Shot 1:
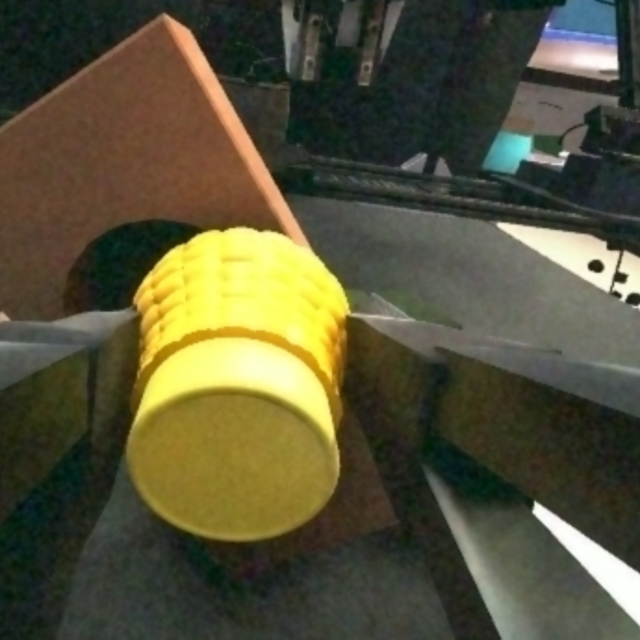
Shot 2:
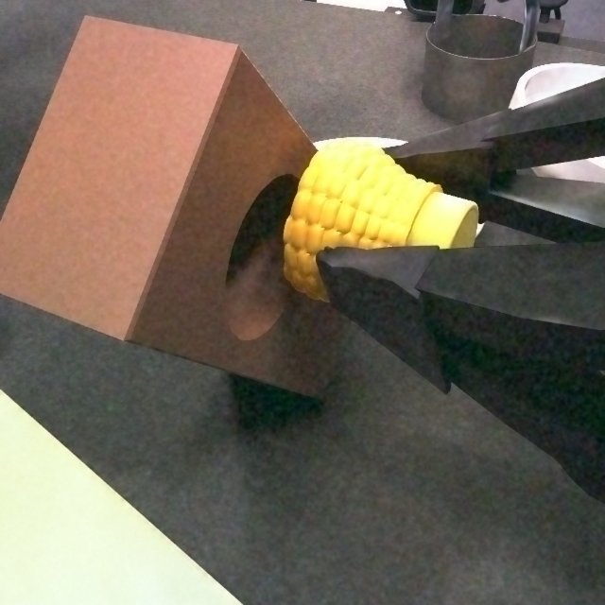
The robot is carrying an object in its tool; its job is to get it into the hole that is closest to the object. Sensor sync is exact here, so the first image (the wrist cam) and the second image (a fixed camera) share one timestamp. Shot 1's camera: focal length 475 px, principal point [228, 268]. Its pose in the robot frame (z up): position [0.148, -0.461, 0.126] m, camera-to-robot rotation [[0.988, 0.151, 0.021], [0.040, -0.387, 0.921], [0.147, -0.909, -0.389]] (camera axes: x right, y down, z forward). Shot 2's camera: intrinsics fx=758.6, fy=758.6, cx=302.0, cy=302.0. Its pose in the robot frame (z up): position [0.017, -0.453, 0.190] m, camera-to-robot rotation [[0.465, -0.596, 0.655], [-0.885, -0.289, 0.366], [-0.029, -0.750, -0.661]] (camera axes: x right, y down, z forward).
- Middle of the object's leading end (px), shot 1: [240, 320]
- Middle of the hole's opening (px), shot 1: [163, 316]
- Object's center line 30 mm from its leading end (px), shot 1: [233, 434]
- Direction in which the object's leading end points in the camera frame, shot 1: [0.06, -0.40, 0.91]
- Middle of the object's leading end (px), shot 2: [319, 215]
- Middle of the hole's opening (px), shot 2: [271, 258]
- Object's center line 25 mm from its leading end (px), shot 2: [413, 243]
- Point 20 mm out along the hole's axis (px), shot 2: [347, 282]
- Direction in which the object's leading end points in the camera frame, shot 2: [-0.88, -0.31, 0.36]
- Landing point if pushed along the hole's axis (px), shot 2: [300, 210]
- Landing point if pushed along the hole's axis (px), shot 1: [241, 308]
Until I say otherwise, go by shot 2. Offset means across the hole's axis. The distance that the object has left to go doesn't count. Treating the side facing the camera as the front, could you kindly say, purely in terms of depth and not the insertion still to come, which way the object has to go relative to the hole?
Toward the front
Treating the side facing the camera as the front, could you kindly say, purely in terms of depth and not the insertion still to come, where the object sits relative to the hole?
Behind it
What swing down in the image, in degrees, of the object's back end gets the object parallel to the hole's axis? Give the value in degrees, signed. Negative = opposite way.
-1.3
